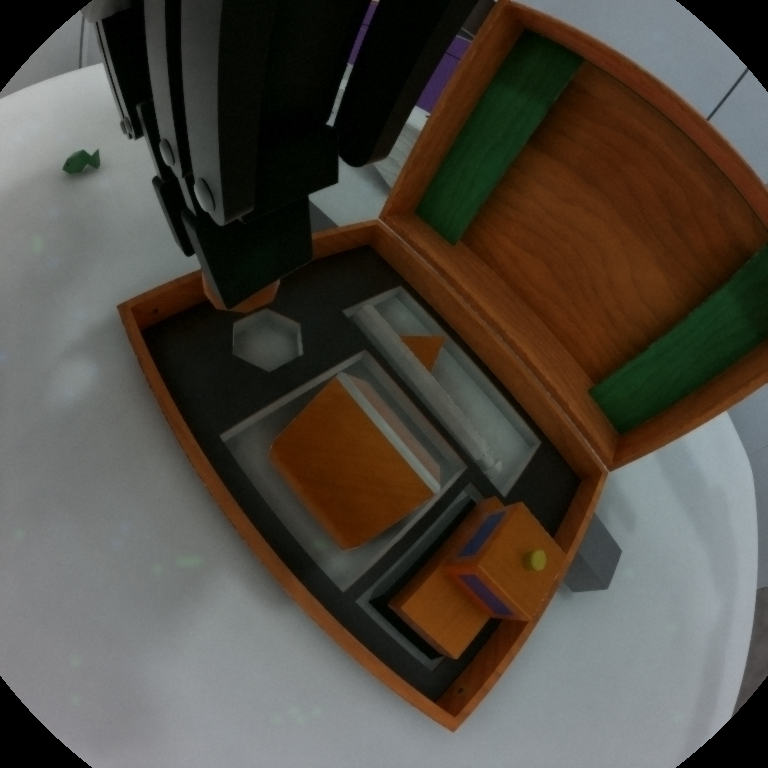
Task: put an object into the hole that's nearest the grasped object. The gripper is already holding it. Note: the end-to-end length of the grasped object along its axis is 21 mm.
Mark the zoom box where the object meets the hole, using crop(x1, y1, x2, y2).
crop(140, 170, 380, 410)
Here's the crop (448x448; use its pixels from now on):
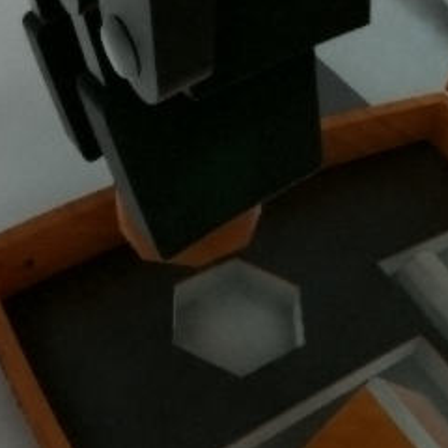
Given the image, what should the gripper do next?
Swing the object's upper end 4.7 degrees to the right and 7.3 degrees toward the viewer, pivoting on its bottom. Move the object 6.9 mm to the right and 1.2 mm away from the viewer. Then slide it straight in.
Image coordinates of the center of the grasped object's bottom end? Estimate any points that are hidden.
(190, 223)
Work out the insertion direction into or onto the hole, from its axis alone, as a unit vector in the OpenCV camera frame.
[-0.35, 0.48, 0.80]
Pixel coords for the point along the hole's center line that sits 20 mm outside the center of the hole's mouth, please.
(252, 206)
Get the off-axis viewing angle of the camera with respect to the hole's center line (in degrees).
36.7 degrees
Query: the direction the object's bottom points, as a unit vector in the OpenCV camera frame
[-0.25, 0.59, 0.77]
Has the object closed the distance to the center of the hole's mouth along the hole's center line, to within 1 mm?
no
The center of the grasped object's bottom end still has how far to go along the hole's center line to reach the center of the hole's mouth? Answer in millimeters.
17.9 mm
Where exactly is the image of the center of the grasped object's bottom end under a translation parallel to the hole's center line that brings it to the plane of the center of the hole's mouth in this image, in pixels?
(188, 316)
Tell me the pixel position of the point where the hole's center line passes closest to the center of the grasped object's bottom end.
(250, 219)
